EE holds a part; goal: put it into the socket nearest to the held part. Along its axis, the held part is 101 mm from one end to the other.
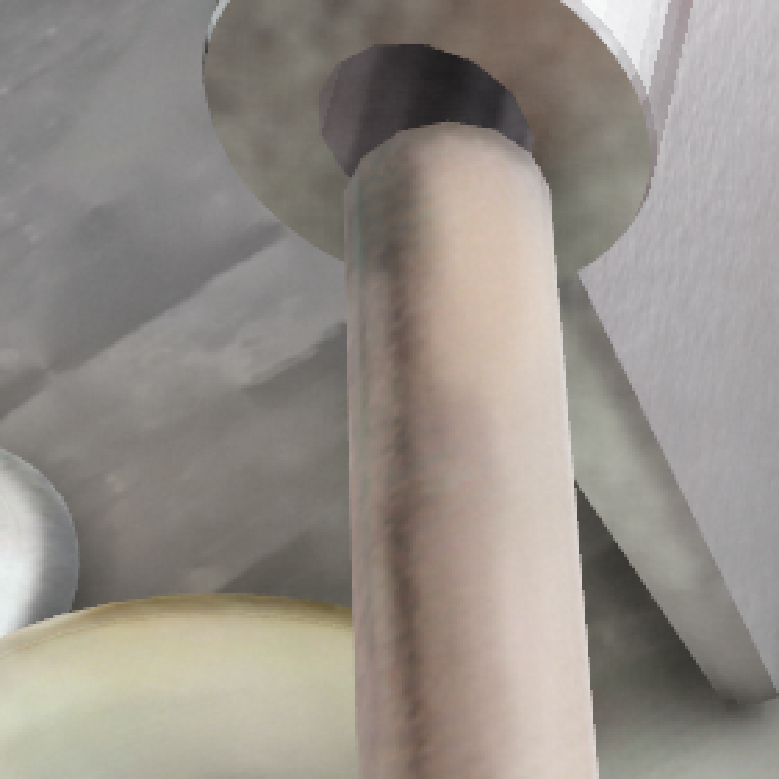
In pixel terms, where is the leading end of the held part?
(445, 209)
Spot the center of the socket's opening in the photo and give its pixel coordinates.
(425, 135)
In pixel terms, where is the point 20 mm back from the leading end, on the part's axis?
(462, 509)
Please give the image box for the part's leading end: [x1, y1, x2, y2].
[343, 120, 547, 290]
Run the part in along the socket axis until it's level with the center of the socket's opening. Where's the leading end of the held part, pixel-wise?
(463, 143)
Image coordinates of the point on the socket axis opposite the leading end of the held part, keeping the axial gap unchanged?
(407, 201)
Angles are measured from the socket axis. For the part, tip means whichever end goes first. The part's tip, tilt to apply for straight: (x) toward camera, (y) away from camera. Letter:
x
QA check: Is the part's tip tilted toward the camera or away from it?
The tip is tilted 9° away from the camera.
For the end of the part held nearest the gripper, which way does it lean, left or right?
right
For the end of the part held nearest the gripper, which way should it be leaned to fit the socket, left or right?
left
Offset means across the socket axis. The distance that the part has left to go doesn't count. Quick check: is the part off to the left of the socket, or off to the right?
It's off to the right.
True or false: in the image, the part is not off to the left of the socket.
True
